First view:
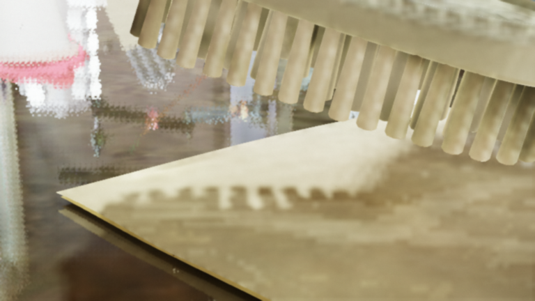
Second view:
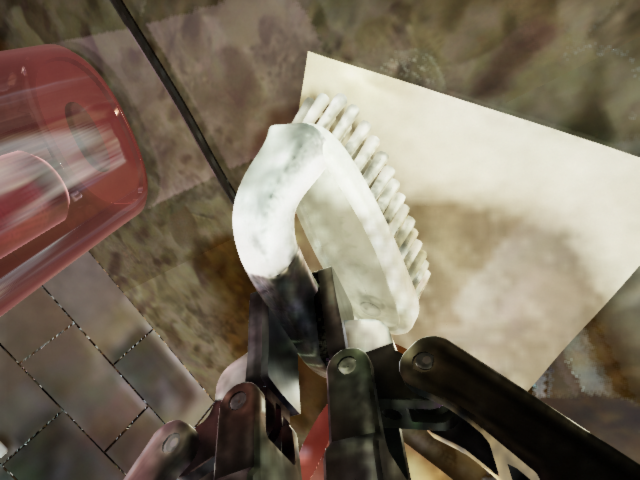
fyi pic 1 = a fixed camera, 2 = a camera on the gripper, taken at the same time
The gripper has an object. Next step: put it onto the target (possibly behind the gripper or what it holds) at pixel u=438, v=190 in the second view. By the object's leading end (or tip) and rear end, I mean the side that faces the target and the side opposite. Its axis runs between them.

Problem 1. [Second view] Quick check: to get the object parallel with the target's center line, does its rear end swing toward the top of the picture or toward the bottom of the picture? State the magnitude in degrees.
Up, 17 degrees
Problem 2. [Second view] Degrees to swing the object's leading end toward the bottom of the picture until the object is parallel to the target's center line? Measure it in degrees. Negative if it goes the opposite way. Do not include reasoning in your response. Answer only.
17
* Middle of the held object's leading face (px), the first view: (328, 84)
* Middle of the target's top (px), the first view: (368, 161)
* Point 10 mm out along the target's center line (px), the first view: (369, 126)
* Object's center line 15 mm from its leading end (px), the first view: (342, 27)
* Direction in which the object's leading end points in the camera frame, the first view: [-0.19, 0.85, 0.50]
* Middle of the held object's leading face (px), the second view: (371, 203)
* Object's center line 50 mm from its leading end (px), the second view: (309, 294)
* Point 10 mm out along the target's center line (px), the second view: (433, 200)
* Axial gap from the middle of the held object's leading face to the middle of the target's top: 25.1 mm
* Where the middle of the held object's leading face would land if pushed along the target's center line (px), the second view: (390, 179)
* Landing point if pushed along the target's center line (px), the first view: (324, 181)
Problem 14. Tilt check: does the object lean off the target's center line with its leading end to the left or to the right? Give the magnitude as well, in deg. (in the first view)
Left, 12 degrees
